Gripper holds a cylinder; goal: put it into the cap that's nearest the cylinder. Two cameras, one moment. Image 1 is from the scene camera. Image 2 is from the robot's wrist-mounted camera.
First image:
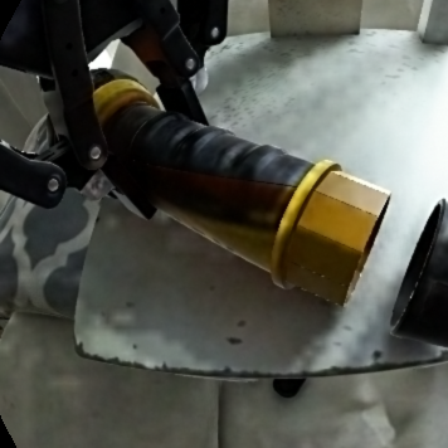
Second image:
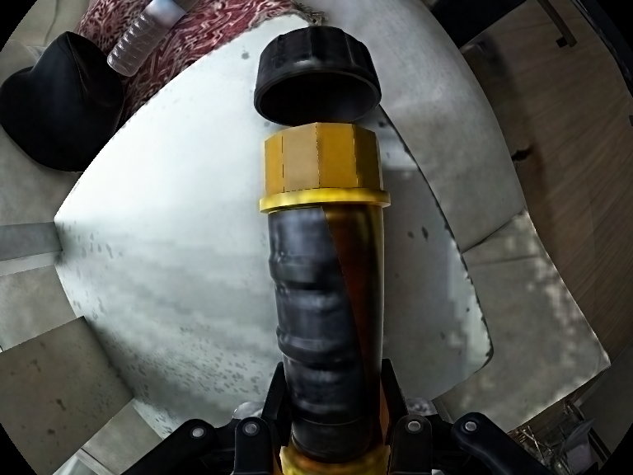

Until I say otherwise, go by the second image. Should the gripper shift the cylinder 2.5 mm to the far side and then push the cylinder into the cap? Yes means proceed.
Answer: No. That move goes the wrong way. Move the cylinder 2.5 mm to the near side. Then guide it straight in.
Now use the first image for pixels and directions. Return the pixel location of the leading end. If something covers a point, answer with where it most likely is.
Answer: (368, 250)
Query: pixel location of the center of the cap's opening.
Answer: (414, 265)
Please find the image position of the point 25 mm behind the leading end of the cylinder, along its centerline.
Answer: (306, 224)
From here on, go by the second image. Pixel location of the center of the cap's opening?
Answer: (317, 104)
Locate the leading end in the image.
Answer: (321, 145)
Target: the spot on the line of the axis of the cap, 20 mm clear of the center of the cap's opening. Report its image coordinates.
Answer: (321, 149)
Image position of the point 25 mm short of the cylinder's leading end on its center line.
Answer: (325, 206)
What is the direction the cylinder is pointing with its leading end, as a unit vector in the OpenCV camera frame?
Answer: [-0.06, -1.00, -0.03]
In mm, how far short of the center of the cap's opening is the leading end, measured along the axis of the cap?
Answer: 17.7 mm
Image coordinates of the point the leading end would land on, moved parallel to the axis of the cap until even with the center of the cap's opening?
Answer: (318, 107)
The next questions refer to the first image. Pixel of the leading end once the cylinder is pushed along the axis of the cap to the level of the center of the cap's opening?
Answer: (413, 267)
